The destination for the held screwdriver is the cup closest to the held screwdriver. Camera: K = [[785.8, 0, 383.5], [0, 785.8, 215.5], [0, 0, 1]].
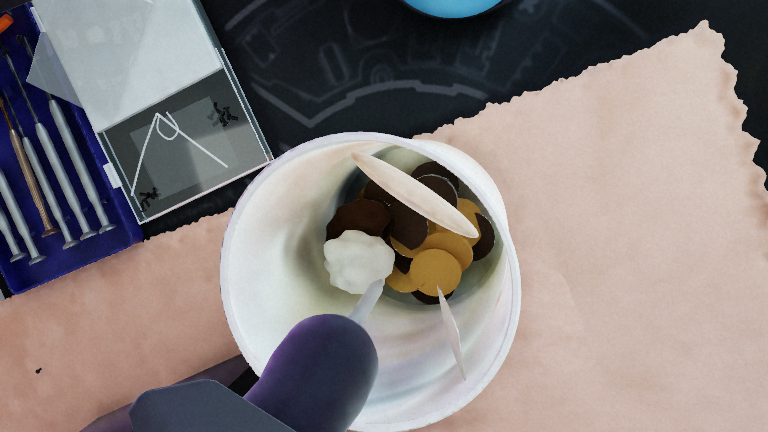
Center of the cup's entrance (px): (363, 288)
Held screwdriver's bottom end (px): (381, 280)
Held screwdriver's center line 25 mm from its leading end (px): (362, 309)
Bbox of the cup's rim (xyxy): [225, 139, 513, 427]
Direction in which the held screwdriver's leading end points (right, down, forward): [0.18, -0.21, 0.96]
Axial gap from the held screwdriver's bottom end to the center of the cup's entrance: 11.7 mm
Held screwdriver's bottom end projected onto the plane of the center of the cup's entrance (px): (389, 270)
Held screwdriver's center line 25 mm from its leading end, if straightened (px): (359, 306)

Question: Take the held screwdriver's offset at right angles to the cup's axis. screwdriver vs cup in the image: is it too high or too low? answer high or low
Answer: high

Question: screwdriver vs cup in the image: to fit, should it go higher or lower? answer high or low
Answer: low

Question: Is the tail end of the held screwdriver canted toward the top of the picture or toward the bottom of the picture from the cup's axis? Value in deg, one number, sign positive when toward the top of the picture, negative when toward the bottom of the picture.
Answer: -2.0

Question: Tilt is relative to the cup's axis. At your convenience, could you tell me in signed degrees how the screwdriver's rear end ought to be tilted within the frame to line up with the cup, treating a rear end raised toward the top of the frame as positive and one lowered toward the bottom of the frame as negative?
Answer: +2.0°

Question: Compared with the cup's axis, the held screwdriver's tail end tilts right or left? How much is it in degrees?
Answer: 2.3° right

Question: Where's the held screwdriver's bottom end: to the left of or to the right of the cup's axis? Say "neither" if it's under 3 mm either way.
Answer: Right

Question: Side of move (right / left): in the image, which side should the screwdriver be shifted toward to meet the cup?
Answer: Left
